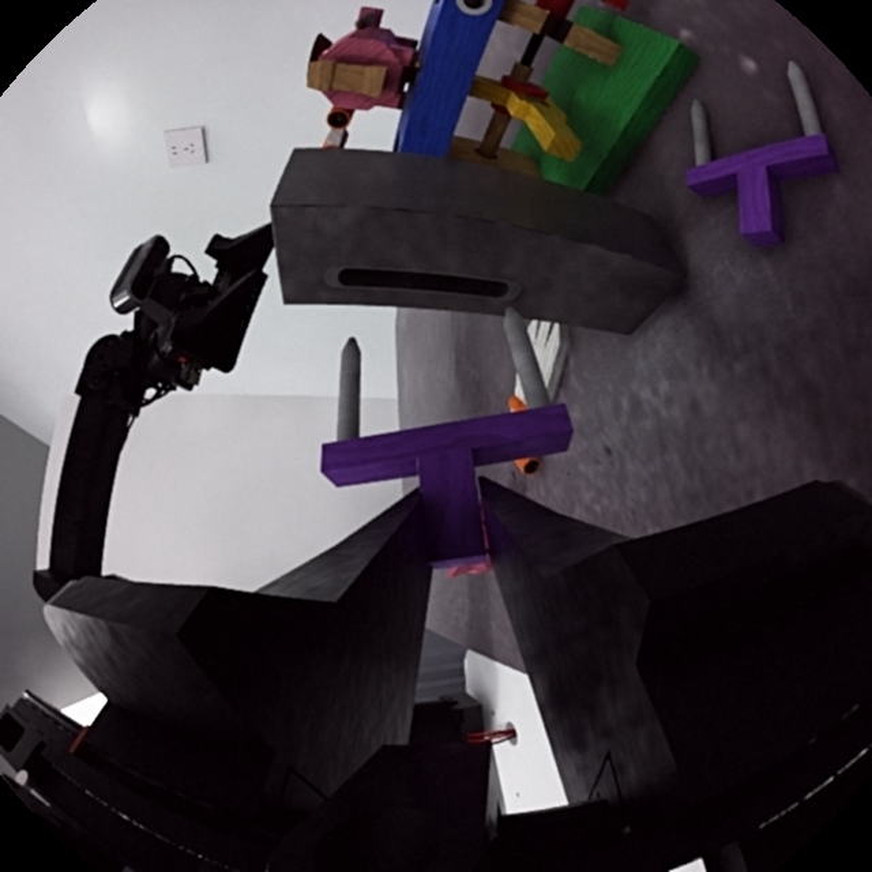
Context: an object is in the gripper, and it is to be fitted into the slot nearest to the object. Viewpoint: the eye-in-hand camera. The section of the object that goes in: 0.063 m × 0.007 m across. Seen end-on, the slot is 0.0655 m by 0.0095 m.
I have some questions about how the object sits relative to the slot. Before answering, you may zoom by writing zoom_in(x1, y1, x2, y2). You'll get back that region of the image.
zoom_in(130, 140, 620, 630)
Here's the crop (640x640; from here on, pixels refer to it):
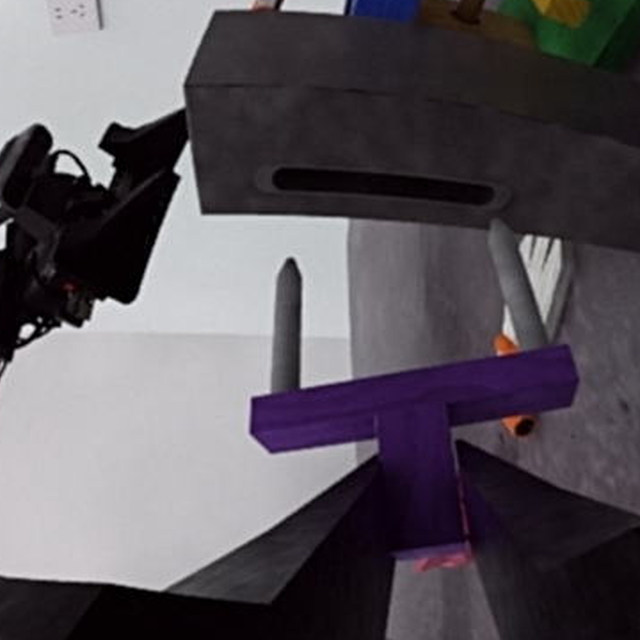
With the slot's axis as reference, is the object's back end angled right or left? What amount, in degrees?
Right, 1°
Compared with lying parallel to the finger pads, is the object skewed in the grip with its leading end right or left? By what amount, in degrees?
0°
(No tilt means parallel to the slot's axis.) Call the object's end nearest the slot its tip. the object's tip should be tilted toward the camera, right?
yes
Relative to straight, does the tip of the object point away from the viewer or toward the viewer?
away
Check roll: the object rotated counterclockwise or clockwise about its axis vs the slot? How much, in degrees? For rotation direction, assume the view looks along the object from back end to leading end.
Counterclockwise, 21°
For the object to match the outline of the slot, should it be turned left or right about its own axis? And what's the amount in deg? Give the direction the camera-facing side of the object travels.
Right, 21°
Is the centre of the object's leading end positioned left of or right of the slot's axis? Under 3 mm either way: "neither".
neither
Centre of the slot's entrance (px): (387, 185)
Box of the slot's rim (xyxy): [271, 167, 499, 207]
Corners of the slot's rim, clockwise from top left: (271, 167), (499, 187), (488, 207), (271, 190)
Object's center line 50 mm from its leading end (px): (412, 409)
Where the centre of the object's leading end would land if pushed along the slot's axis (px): (386, 187)
